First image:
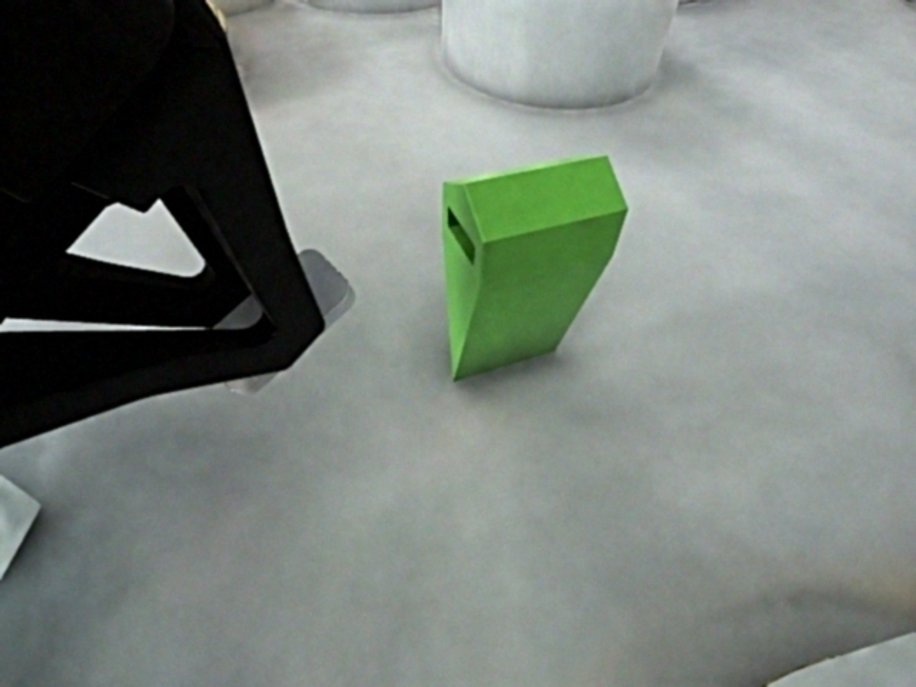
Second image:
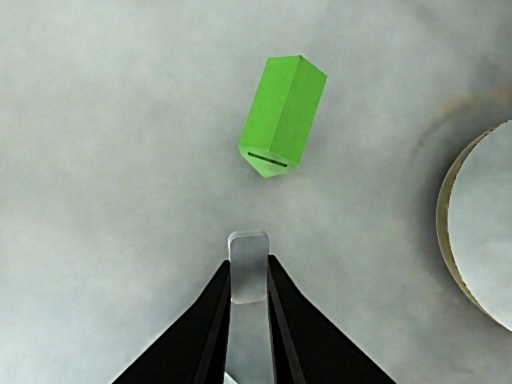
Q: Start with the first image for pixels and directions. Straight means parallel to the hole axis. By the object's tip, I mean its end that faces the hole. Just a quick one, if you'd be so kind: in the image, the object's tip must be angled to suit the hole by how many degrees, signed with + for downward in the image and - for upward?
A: +28°
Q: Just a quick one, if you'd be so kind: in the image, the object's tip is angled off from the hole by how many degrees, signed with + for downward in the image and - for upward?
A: -28°
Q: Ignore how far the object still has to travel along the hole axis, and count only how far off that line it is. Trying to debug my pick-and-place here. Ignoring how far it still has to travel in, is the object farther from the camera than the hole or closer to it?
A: Closer
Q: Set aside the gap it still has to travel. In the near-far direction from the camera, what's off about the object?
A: It's too near the camera.
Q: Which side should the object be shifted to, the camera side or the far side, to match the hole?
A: The far side, 2 mm.
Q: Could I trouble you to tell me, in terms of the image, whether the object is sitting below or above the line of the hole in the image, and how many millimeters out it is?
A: Below, 1 mm
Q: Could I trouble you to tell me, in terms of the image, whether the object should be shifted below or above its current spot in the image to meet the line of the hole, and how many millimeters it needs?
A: Above, 1 mm
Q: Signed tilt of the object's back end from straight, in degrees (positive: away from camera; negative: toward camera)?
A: +3°
